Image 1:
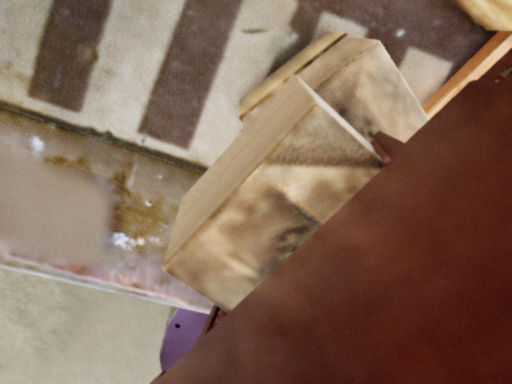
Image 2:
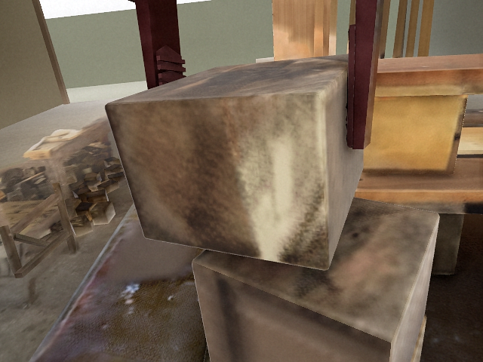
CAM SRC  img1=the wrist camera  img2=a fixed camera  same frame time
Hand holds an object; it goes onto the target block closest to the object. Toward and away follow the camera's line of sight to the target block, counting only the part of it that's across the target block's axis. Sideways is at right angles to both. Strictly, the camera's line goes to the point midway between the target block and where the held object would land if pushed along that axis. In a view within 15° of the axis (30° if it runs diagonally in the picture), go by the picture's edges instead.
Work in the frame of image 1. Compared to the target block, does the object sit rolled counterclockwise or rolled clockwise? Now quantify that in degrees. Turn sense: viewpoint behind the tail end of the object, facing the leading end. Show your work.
Across its leading end, its midline runs from x=246, y=247 to x=360, y=134
Matched to the target block, that would run from x=236, y=239 to x=369, y=145
So it's rolled about 11° counterclockwise
Answer: Counterclockwise, 11°
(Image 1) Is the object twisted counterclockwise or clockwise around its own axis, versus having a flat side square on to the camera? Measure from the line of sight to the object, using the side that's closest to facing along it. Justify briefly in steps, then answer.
Across its leading end, its midline runs from x=246, y=247 to x=360, y=134
Square to the camera, that would run from x=223, y=218 to x=379, y=169
So it's rolled about 30° counterclockwise
Answer: Counterclockwise
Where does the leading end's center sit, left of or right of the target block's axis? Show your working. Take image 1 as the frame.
Leading end at x=300, y=194, target block at x=356, y=159
Gap along the axis ≈ 6.9 mm
Pushed straight on, it lands at x=298, y=189
Its miss has a component of 64.9 px left
Scale that way ≈ 1.93 px/mm
Offset = 64.9 / 1.93 = 33.6 mm
Answer: Left
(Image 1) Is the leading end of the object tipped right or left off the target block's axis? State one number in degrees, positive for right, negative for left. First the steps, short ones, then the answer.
Leading end at x=300, y=194
30 mm back along its center line: x=309, y=222
If it were straight, that would be at x=309, y=219
The difference has a component of 1.6 px left
At about 2.22 px/mm, that's 1.6 / 2.22 = 0.7 mm
Its tail end leans asin(0.7 / 30) = 1° that way, so its leading end points right
Answer: 1
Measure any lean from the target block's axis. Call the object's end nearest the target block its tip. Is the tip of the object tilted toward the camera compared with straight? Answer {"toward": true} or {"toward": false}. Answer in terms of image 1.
{"toward": true}
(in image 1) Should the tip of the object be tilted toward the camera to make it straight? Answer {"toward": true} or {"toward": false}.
{"toward": false}
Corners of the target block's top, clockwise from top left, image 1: x=242, y=144, x=379, y=38, x=464, y=173, x=337, y=259
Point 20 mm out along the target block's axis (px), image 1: x=367, y=172
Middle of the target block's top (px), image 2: x=321, y=234
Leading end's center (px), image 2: x=264, y=201
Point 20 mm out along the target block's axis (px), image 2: x=321, y=195
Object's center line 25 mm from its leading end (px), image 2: x=258, y=155
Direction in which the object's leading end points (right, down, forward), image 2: [0.14, 0.90, 0.41]
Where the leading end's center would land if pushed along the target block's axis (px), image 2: x=265, y=213
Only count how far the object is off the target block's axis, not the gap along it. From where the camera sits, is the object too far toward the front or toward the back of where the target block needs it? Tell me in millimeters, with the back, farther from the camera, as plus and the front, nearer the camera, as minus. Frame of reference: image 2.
+21.2 mm
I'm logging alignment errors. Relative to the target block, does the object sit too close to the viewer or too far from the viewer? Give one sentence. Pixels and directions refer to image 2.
It sits too far from the viewer.
